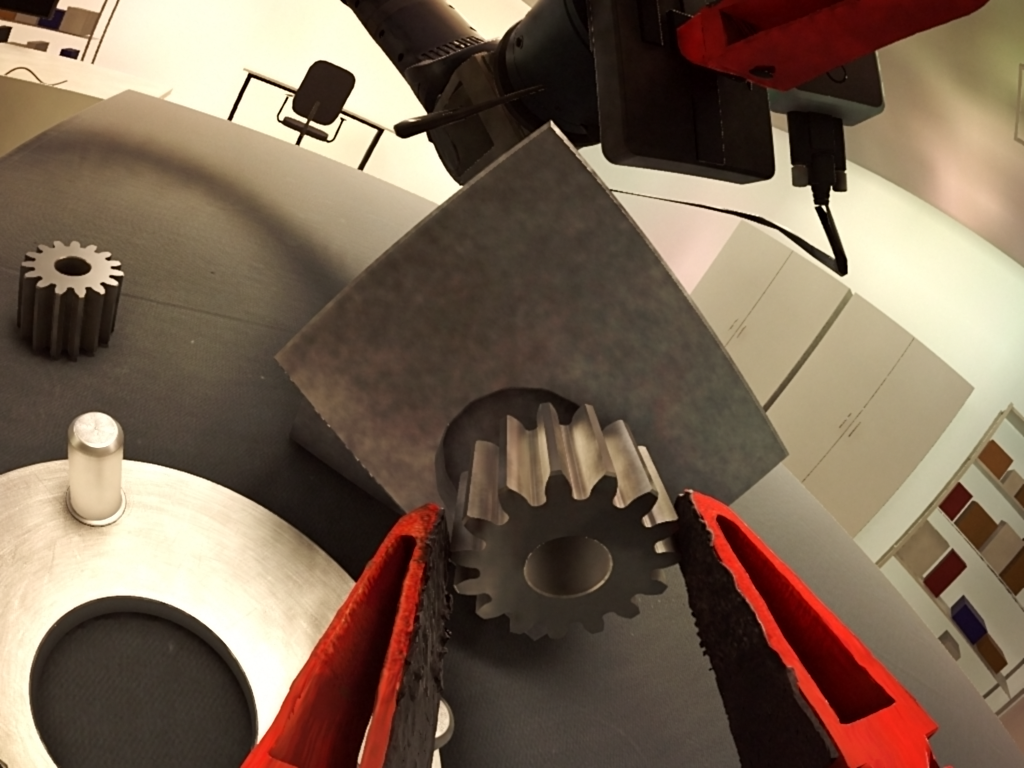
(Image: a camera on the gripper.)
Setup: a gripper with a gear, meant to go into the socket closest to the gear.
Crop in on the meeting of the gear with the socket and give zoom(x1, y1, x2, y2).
zoom(320, 290, 770, 740)
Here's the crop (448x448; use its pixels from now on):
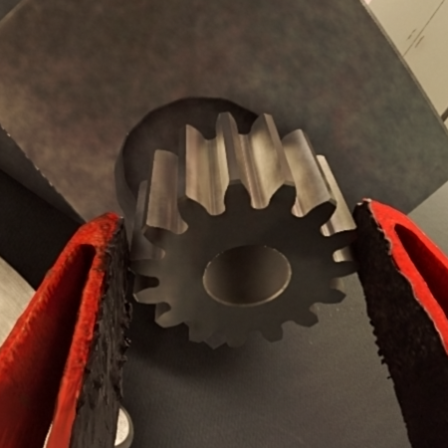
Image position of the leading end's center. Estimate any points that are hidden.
(235, 197)
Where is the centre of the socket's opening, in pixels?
(200, 181)
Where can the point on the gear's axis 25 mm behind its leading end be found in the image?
(247, 276)
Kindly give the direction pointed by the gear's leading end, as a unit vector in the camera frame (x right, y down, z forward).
[-0.01, -0.39, 0.92]
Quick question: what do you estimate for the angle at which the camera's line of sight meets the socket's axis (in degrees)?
20.9°
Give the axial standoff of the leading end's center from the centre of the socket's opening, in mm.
13 mm
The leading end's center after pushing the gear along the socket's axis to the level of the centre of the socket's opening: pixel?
(231, 176)
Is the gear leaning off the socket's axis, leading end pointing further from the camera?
No
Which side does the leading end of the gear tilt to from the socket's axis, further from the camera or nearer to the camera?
Nearer
